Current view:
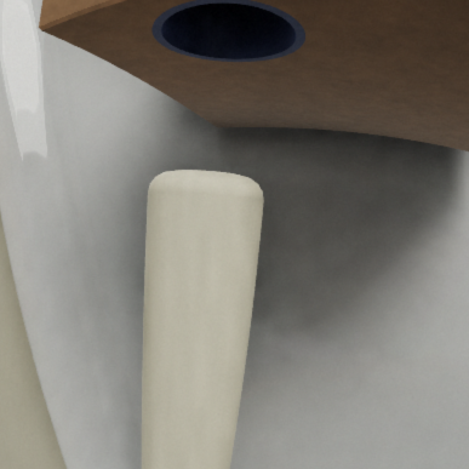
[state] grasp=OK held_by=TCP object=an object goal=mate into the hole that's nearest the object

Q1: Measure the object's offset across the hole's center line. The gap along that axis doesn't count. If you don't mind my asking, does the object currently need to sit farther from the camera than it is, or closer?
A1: closer
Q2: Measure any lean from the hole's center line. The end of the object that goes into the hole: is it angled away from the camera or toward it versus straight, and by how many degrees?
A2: Toward the camera, 4.2°
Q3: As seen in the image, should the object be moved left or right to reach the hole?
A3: Right
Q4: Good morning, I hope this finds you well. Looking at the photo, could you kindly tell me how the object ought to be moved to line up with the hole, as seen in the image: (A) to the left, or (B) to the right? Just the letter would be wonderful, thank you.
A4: B
